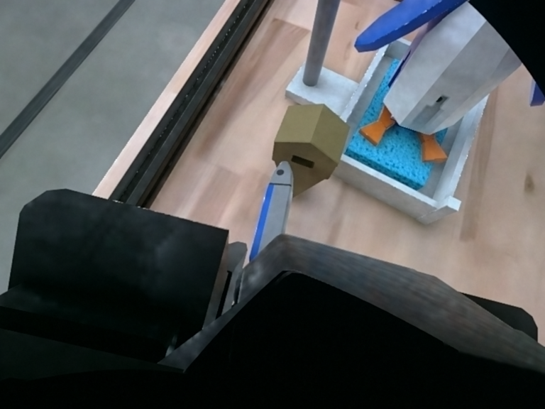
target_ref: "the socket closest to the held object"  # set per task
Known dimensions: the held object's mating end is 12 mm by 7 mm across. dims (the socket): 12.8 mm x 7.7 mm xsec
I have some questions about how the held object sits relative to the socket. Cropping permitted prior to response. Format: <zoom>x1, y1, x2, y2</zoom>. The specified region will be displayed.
<zoom>220, 90, 370, 240</zoom>
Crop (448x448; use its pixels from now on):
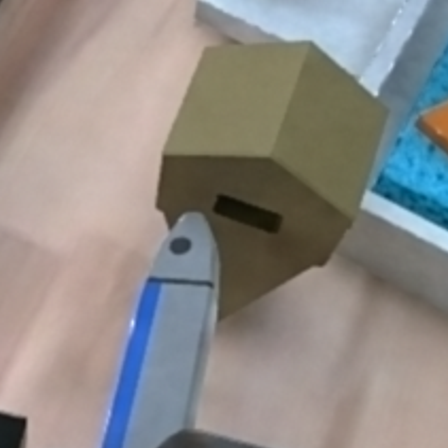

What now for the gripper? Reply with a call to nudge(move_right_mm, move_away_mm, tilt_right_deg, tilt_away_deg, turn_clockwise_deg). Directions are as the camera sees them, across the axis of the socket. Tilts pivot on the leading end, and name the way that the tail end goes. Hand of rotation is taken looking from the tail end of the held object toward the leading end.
nudge(8.0, 1.5, -7, 11, 17)

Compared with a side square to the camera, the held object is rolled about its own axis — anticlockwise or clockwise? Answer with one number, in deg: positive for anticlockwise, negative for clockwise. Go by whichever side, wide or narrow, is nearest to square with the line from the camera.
15

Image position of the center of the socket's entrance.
x=247, y=214

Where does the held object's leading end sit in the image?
x=196, y=223

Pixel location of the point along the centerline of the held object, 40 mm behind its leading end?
x=151, y=424

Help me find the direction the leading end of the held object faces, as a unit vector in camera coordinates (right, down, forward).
[0.20, -0.85, 0.50]

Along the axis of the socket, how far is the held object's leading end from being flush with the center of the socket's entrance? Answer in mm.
5.9 mm

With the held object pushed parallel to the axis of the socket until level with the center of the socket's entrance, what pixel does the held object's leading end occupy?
x=207, y=195

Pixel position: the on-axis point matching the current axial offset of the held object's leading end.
x=237, y=242

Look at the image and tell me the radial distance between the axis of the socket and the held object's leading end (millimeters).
8.2 mm
